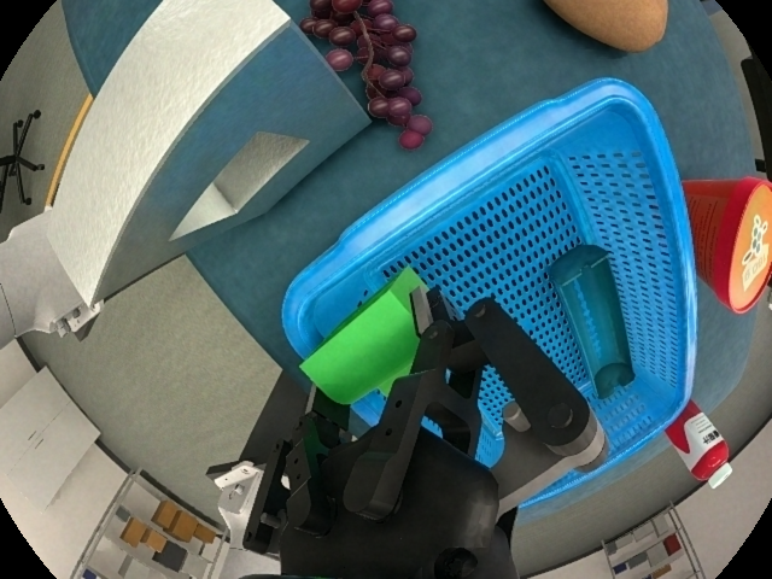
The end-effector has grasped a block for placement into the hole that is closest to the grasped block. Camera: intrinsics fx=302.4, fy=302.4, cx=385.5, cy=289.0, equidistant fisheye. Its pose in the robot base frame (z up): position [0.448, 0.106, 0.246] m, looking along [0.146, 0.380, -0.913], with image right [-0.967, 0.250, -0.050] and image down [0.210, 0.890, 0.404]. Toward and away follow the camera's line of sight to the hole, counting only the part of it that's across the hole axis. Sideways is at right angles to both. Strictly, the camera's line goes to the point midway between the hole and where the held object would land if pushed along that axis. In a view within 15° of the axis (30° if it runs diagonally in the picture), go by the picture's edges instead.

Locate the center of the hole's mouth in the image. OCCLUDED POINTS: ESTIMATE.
(243, 183)
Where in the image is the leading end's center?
(358, 310)
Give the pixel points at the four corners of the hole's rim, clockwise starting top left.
(258, 130), (311, 140), (236, 213), (166, 243)
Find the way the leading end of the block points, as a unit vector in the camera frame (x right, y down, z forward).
[-0.66, -0.75, -0.06]
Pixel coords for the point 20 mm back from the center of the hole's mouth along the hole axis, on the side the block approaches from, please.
(268, 214)
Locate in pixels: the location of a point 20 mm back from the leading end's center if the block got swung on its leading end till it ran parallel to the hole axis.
(380, 336)
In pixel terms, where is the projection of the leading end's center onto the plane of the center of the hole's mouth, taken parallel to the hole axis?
(251, 183)
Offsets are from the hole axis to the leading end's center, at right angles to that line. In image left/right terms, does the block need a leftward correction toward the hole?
Yes
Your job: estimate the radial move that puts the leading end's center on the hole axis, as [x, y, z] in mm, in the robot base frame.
[-2.0, -0.9, 12.1]
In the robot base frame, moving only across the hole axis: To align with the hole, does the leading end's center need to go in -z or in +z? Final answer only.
+z
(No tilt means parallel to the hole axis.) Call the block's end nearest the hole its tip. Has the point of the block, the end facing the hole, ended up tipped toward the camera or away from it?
Away from it
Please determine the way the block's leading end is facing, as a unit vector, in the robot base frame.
[0.47, -0.85, -0.22]
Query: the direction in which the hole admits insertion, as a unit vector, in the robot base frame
[0.39, -0.92, 0.00]
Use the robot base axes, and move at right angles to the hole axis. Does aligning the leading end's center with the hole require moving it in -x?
Yes
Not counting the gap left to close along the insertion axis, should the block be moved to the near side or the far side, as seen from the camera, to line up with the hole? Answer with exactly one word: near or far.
near
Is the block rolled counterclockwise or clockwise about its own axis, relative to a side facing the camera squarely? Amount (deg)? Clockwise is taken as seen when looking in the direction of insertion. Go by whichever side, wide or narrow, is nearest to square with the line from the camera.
Counterclockwise, 24 deg
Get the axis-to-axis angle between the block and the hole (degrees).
14 deg
